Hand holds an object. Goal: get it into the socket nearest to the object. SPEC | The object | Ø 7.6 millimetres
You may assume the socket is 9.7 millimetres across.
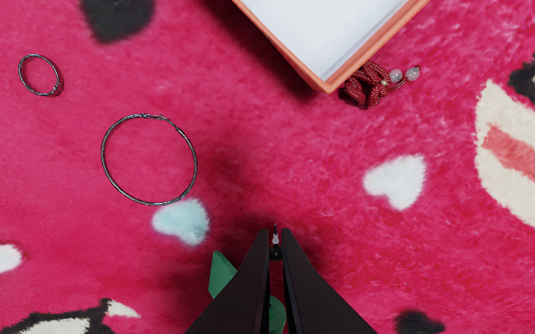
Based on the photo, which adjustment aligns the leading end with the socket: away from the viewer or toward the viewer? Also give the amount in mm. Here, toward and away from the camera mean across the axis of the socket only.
toward, 0.2 mm
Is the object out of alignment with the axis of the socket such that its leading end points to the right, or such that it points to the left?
right
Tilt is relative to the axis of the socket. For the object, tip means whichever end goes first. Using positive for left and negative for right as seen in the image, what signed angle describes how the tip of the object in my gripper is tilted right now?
-10°
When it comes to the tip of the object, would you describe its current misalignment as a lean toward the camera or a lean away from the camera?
Away
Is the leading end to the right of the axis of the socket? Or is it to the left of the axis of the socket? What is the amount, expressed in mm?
left, 0.5 mm
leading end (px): [275, 259]
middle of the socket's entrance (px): [265, 310]
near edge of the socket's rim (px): [262, 319]
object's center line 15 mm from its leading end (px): [275, 230]
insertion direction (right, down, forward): [-0.18, 0.93, 0.31]
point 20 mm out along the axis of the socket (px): [273, 275]
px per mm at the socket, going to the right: 2.2
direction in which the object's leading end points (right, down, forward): [0.01, 0.93, 0.36]
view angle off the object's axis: 48 degrees
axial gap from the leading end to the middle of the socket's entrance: 28.1 mm
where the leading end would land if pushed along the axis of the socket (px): [264, 310]
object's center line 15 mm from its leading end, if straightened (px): [282, 229]
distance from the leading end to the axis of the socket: 0.5 mm
